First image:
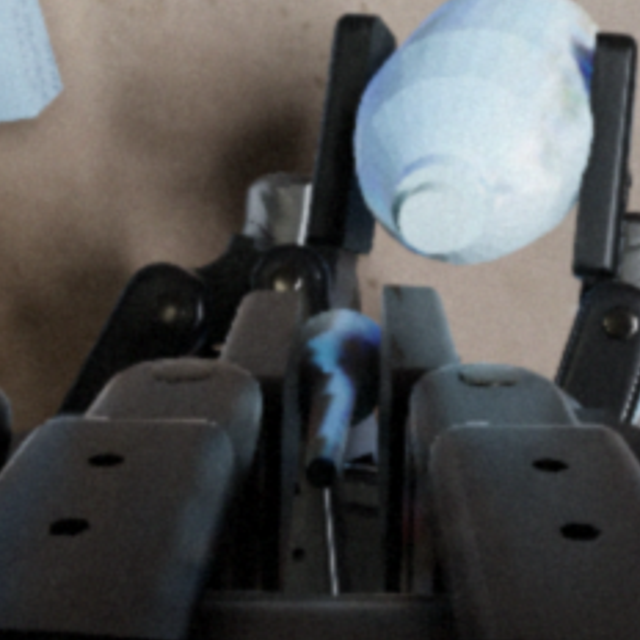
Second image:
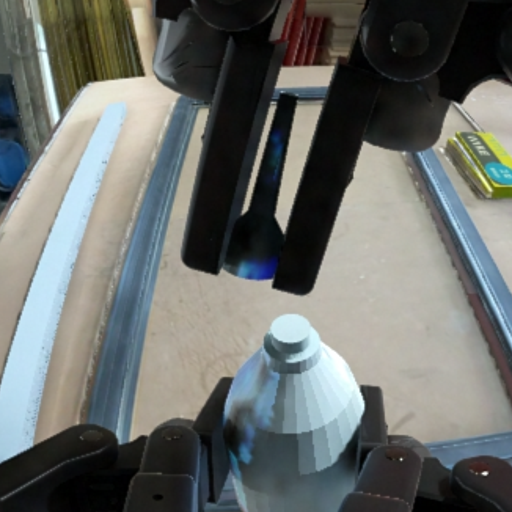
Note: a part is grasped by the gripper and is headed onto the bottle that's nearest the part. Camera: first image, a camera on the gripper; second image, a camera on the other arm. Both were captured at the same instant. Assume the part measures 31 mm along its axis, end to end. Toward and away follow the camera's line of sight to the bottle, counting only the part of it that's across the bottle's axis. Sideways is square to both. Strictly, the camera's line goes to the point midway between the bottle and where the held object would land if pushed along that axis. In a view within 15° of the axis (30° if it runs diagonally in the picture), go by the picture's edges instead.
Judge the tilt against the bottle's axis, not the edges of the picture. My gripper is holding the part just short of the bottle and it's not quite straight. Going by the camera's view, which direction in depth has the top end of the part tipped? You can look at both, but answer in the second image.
Away from the camera

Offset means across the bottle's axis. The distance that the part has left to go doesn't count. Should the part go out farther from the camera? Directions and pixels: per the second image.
Yes

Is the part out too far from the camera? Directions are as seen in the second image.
No

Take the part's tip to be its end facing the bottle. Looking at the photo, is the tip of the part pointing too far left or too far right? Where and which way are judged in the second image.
It's pointing too far left.

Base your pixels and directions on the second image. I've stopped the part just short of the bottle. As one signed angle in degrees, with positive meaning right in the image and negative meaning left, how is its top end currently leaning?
14°

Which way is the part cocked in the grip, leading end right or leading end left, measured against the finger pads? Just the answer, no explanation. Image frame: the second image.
Right

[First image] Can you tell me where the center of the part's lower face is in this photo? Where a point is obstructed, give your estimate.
[339, 364]

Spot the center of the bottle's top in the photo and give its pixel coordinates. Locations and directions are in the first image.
[431, 222]

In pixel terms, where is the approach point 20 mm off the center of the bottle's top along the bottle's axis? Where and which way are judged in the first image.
[397, 288]

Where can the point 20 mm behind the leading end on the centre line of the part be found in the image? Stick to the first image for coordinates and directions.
[327, 423]

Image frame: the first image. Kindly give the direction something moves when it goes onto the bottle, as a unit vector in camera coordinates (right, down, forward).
[0.21, -0.27, 0.94]

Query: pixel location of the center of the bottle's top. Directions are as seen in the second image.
[290, 327]

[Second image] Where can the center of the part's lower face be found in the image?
[251, 262]

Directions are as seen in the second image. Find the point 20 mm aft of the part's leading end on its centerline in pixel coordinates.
[273, 157]

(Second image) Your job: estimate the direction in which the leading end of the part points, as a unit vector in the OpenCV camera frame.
[-0.27, 0.85, 0.45]

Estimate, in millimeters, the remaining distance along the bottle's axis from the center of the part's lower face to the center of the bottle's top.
24.9 mm

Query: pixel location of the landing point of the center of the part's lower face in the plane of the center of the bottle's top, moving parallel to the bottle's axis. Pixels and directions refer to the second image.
[260, 353]

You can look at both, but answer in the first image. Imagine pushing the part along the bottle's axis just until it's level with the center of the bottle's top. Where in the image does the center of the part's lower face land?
[388, 273]
